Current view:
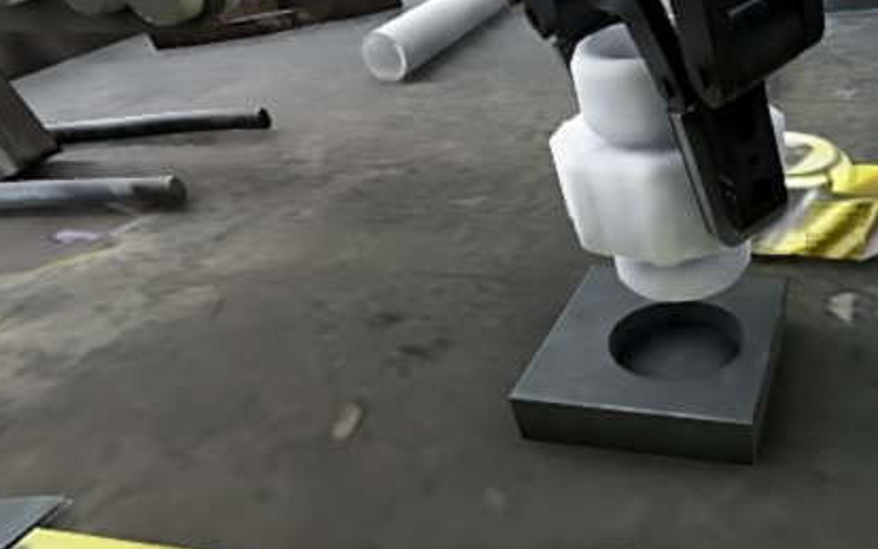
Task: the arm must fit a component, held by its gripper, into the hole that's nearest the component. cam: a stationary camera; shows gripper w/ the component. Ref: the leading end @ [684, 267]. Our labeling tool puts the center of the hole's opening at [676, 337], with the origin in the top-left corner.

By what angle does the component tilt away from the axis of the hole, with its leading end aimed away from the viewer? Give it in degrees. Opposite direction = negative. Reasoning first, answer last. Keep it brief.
Leading end at [684, 267]
50 mm back along its center line: [660, 101]
If it were straight, that would be at [673, 98]
The difference has a component of 1.2 px toward the viewer
At about 1.22 px/mm, that's 1.2 / 1.22 = 1.0 mm
Its upper end leans asin(1.0 / 50) = 1° that way, so its leading end points away from the viewer
So: +1

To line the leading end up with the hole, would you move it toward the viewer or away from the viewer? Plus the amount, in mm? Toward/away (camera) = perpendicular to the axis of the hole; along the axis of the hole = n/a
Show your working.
Leading end at [684, 267], hole at [676, 337]
Gap along the axis ≈ 17.0 mm
Pushed straight in, it lands at [687, 312]
Its miss has a component of 24.1 px away from the viewer
Scale that way ≈ 1.68 px/mm
Offset = 24.1 / 1.68 = 14.3 mm
So: toward, 14.3 mm

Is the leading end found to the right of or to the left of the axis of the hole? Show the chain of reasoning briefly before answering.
Leading end at [684, 267], hole at [676, 337]
Gap along the axis ≈ 17.0 mm
Pushed straight in, it lands at [687, 312]
Its miss has a component of 13.4 px to the right
Scale that way ≈ 2.99 px/mm
Offset = 13.4 / 2.99 = 4.5 mm
So: right

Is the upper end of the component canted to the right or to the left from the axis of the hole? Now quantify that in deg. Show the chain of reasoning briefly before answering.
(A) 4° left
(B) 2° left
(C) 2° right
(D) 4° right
Leading end at [684, 267]
50 mm back along its center line: [660, 101]
If it were straight, that would be at [673, 98]
The difference has a component of 13.2 px to the left
At about 3.7 px/mm, that's 13.2 / 3.7 = 3.6 mm
Its upper end leans asin(3.6 / 50) = 4° that way, so its leading end points to the right
So: A
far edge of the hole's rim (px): [674, 300]
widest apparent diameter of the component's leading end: 126 px
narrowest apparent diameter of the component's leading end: 66 px
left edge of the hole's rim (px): [607, 342]
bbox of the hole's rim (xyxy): [607, 300, 745, 380]
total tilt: 4°
